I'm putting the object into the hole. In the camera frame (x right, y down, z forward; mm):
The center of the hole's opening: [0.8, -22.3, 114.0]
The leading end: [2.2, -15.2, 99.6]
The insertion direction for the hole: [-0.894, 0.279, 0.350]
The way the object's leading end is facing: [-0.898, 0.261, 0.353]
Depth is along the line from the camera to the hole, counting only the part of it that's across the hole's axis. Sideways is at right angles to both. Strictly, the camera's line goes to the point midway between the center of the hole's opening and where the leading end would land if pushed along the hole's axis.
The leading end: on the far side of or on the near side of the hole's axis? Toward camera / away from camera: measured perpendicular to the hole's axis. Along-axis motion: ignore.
Near side

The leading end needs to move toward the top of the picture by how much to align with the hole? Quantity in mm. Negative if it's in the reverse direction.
5

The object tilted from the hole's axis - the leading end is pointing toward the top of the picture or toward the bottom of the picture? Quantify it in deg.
Up, 1.0°
